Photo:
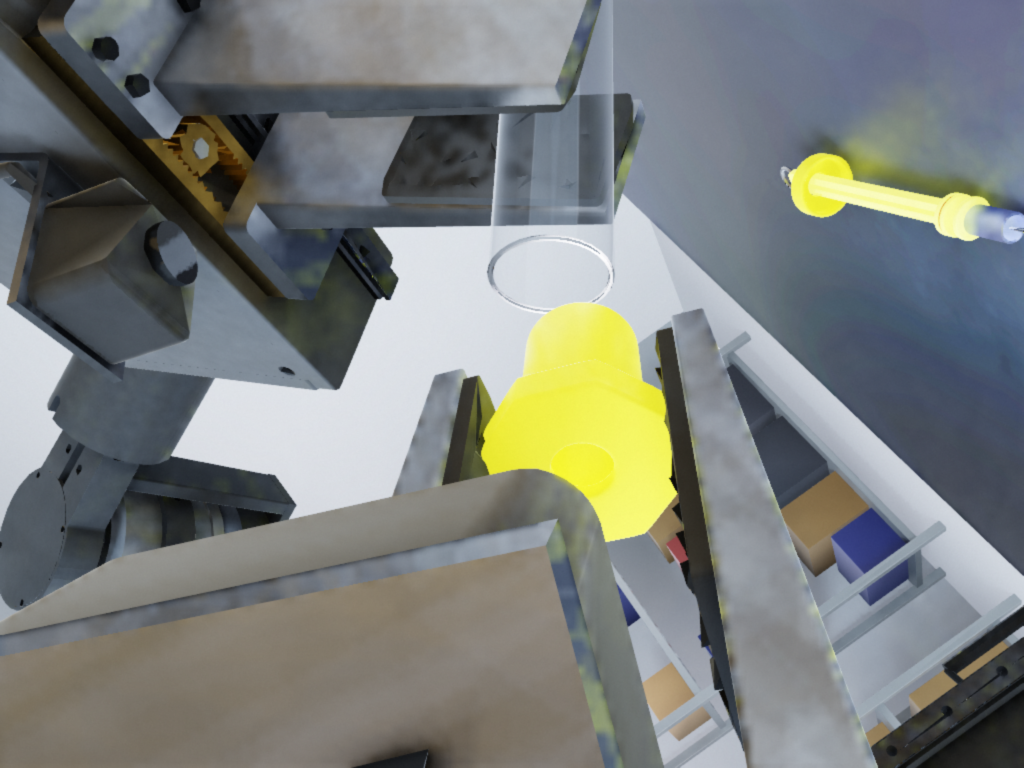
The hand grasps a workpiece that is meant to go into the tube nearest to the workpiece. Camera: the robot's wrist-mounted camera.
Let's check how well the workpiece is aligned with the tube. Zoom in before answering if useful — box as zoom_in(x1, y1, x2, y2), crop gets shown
zoom_in(360, 180, 810, 630)
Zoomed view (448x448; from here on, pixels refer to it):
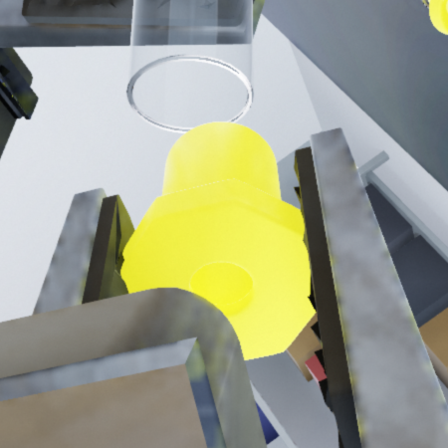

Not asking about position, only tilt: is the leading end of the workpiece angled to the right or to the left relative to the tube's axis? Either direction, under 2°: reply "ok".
ok

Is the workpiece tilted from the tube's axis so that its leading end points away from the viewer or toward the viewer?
Away

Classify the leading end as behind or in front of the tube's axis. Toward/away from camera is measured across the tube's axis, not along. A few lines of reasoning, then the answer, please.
Leading end at (220, 169), tube at (189, 98)
Gap along the axis ≈ 11.4 mm
Pushed straight in, it lands at (221, 105)
Its miss has a component of 7.1 px away from the viewer
Scale that way ≈ 4.01 px/mm
Offset = 7.1 / 4.01 = 1.8 mm
Answer: Behind

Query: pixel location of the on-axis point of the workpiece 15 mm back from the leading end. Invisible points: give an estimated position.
(221, 227)

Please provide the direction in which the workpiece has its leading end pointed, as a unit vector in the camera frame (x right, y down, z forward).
[0.06, -0.53, 0.85]

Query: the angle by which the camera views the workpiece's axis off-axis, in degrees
30

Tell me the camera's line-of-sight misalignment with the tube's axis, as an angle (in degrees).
53
